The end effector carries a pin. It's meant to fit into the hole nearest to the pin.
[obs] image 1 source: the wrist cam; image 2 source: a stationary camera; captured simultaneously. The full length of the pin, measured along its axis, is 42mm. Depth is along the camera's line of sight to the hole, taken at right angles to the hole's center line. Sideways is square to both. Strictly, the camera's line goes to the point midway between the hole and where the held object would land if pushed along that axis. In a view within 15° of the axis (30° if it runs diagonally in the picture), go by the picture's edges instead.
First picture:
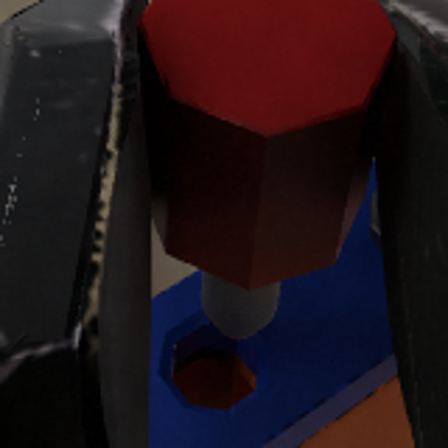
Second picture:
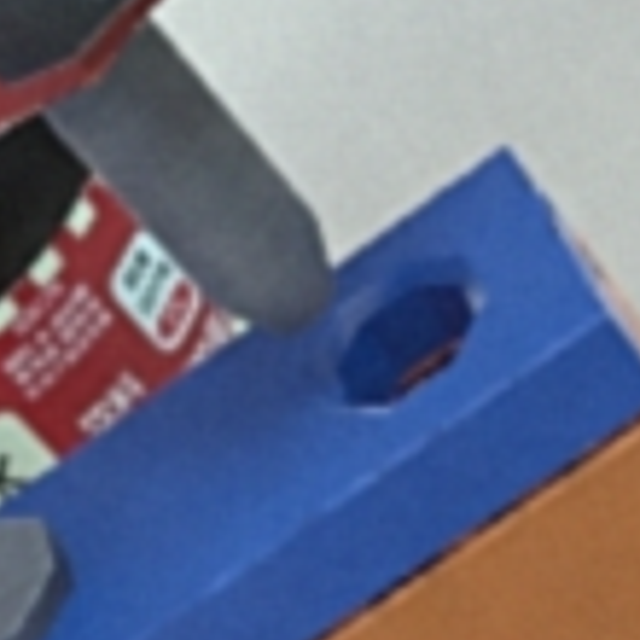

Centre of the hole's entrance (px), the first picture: (214, 361)
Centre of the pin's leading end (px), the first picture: (237, 319)
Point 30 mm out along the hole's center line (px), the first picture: (225, 179)
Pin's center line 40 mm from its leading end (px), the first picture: (266, 44)
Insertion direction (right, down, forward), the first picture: [0.00, 0.71, 0.71]
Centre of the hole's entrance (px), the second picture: (395, 333)
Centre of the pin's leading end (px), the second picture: (305, 309)
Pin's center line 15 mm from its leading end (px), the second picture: (133, 106)
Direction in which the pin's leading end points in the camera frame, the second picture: [0.56, 0.67, 0.49]
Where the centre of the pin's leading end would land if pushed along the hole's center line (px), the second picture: (354, 366)
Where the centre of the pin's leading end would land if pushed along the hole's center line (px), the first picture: (235, 343)
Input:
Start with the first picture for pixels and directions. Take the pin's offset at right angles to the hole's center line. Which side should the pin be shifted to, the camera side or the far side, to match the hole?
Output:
The camera side, 2.0 mm.
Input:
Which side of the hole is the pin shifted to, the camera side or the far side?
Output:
The far side, 2.0 mm.
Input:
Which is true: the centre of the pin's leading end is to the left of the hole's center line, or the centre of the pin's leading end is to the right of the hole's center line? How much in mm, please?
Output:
Right, 1.8 mm
